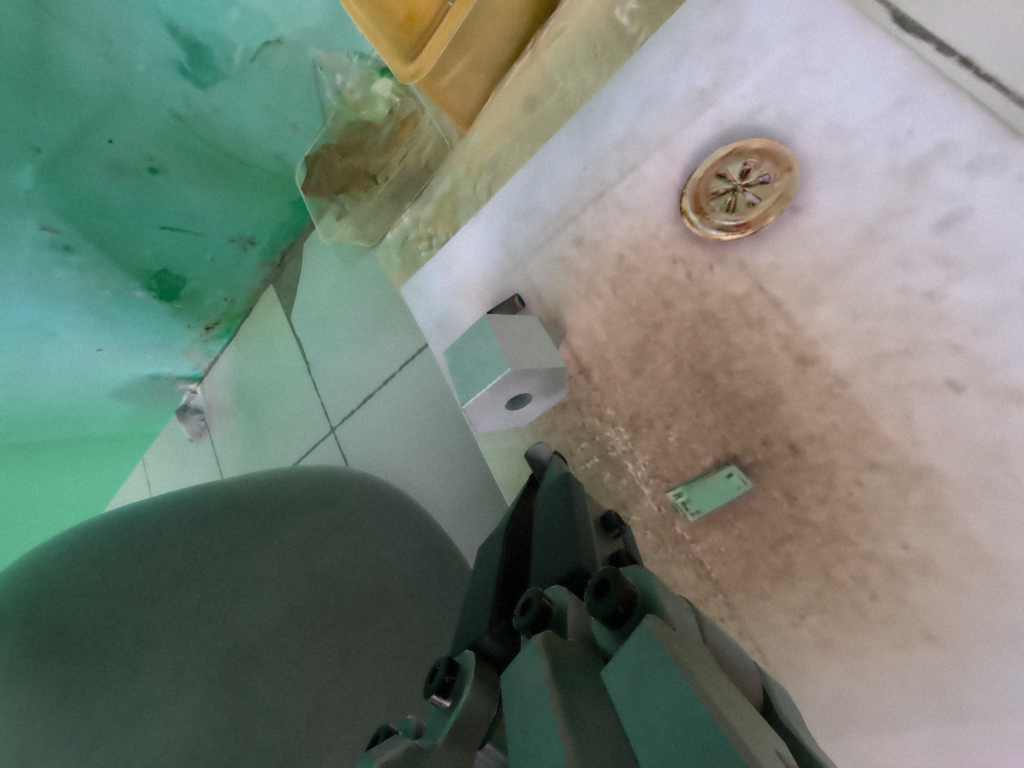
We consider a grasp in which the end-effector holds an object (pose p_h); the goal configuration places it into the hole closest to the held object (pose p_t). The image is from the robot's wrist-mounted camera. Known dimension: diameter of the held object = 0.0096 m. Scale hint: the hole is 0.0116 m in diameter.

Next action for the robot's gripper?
Swing the object's rear end 8 degrees left and 3 degrees away from the camera, pivoting on its leading end. Move the object 2 mm right and 2 mm away from the camera. Then slide it straight in.
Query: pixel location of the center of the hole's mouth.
x=519, y=402
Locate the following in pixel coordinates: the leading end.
x=535, y=449
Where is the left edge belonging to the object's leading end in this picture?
x=523, y=457
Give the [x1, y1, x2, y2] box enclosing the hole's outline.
[505, 393, 532, 410]
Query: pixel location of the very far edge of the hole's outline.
x=521, y=408
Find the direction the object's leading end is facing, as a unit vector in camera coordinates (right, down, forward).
[-0.47, -0.68, 0.56]
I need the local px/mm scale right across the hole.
2.6
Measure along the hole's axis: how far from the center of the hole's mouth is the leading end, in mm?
21 mm
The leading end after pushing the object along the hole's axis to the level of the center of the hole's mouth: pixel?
x=513, y=401
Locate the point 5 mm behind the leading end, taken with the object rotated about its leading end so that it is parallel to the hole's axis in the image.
x=541, y=462
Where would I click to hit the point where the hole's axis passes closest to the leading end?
x=540, y=449
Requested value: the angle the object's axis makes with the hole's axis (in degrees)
9 degrees
